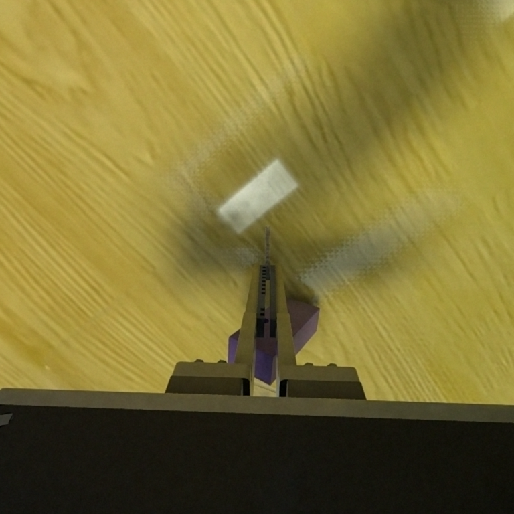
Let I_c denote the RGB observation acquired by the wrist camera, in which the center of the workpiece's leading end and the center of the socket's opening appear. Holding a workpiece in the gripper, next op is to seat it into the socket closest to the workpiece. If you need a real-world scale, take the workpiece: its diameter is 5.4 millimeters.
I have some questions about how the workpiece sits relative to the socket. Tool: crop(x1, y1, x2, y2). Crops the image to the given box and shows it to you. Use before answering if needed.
crop(200, 210, 350, 360)
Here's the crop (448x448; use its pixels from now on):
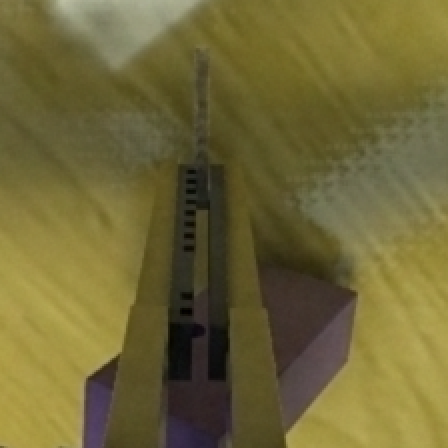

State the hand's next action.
Swing the workpiece's tail end 4° to the right and 7° away from the viewer, pivoting on its leading end. Move the workpiece 3.5 mm toward the viewer. Then slide it straight in.
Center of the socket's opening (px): [191, 329]
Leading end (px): [200, 206]
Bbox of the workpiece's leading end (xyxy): [187, 200, 213, 212]
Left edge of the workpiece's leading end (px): [187, 206]
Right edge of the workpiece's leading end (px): [213, 206]
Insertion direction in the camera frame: [-0.07, 0.94, 0.33]
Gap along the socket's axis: 28.0 mm
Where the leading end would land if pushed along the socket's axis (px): [190, 321]
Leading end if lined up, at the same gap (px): [201, 213]
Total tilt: 7°
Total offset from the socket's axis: 3.5 mm
